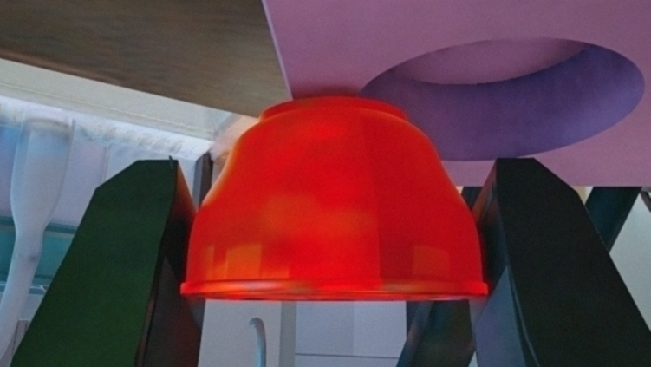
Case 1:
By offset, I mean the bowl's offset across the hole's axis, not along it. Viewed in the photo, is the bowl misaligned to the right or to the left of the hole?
Left
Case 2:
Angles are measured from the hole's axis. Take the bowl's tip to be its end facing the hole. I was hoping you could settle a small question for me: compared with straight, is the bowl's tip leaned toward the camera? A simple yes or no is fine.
Yes
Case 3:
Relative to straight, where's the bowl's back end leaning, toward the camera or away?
It's leaning away from the camera.
